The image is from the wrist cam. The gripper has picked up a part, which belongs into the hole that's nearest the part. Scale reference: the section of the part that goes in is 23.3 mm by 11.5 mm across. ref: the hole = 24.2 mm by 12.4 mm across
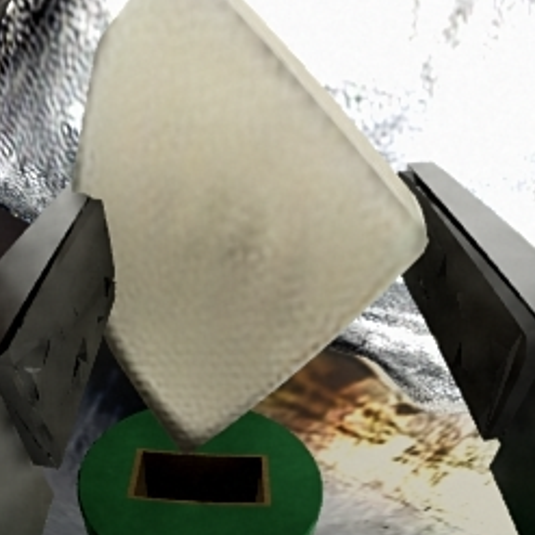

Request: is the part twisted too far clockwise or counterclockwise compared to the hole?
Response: clockwise
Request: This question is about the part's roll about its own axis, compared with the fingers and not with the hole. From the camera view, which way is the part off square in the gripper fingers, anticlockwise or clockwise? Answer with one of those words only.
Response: clockwise
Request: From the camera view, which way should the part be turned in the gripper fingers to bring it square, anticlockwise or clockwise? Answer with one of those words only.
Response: anticlockwise
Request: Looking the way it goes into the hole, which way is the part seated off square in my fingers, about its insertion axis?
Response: Clockwise
